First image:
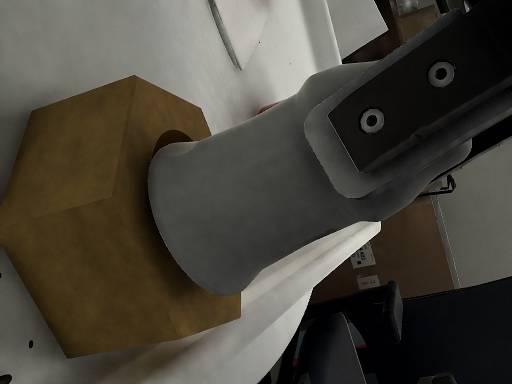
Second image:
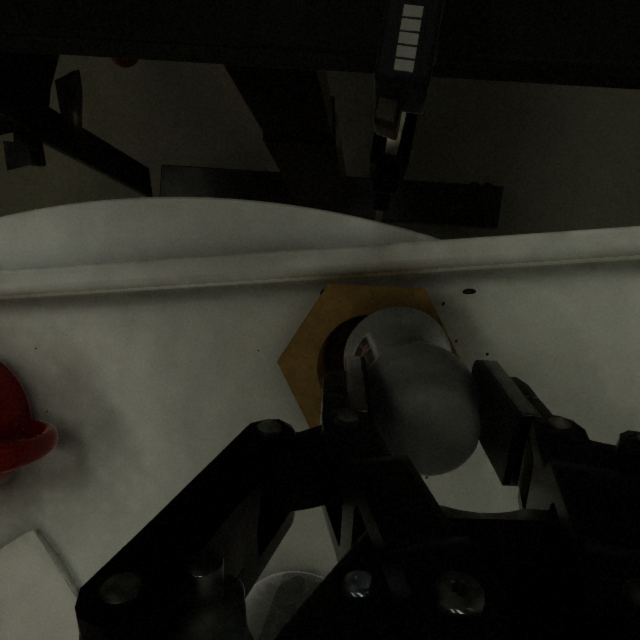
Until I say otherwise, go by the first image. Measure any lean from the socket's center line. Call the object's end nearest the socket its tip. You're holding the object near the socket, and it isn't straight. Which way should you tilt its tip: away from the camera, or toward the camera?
toward
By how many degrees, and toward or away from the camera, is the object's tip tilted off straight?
4 degrees, away from the camera.
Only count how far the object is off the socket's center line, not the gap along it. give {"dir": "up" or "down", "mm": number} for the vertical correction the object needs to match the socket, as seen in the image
{"dir": "up", "mm": 4.4}
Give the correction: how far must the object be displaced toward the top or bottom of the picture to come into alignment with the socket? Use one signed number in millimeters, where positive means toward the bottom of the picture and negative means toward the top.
-4.4 mm
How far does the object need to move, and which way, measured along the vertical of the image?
4.4 mm toward the top
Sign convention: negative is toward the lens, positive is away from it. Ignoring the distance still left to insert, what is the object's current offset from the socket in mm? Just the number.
-11.1
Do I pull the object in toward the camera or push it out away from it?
Push it out away from the camera, 11.1 mm.
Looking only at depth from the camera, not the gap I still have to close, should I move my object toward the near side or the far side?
Toward the far side.
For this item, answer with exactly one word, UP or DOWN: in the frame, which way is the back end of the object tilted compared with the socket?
UP
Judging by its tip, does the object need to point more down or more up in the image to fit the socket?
up
